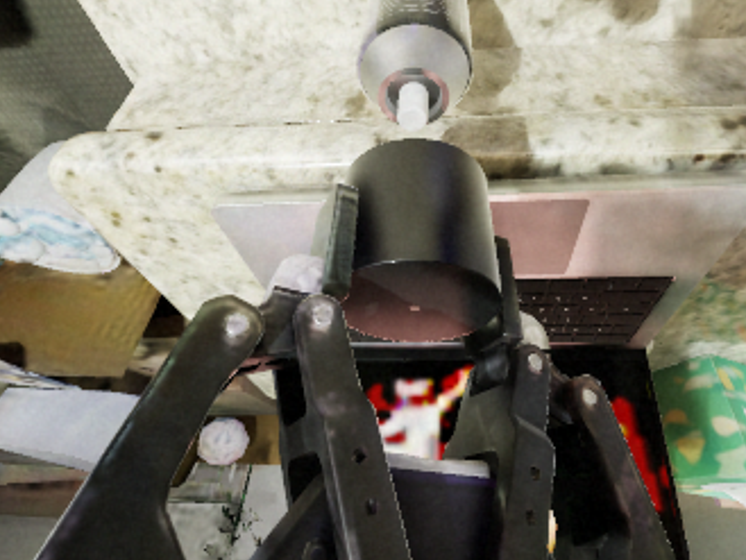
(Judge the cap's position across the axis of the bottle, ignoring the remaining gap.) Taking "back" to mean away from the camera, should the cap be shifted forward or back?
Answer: forward
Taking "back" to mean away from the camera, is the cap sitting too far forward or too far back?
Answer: too far back
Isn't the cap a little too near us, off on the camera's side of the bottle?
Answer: No
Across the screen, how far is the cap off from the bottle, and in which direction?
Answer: 1.8 mm to the right
